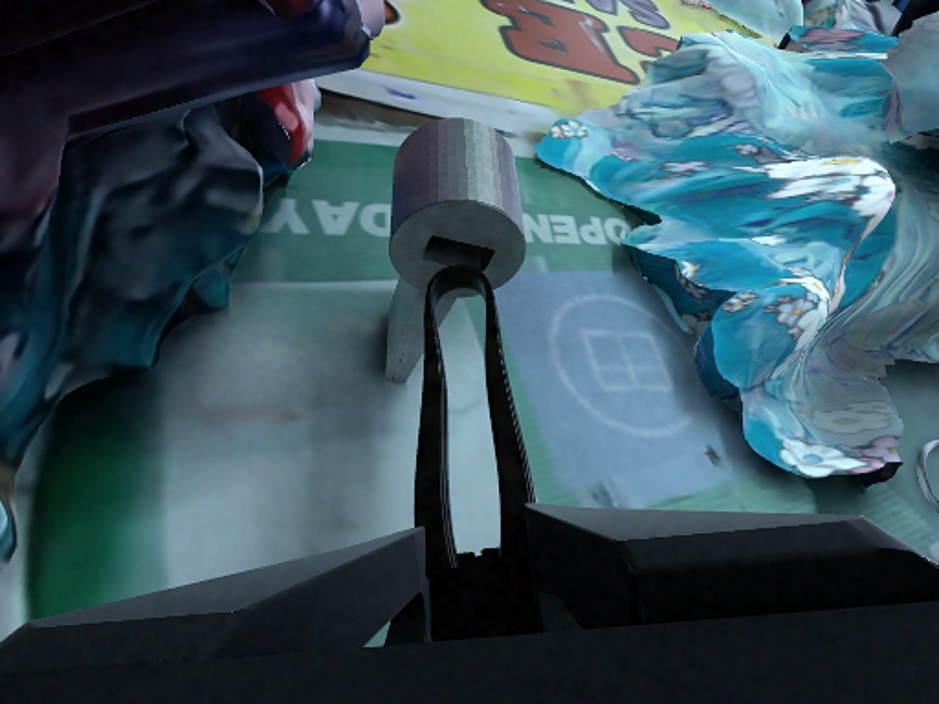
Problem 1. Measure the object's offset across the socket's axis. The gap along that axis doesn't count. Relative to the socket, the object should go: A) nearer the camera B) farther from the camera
B
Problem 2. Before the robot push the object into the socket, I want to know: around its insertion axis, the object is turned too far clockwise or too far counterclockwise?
Too far counterclockwise
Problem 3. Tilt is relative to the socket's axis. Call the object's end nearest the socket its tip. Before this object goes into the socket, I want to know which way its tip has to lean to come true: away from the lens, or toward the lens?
Away from the lens
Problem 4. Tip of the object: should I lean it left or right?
Right.
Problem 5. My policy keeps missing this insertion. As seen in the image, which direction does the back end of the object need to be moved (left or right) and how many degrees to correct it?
Left, 1.6 degrees
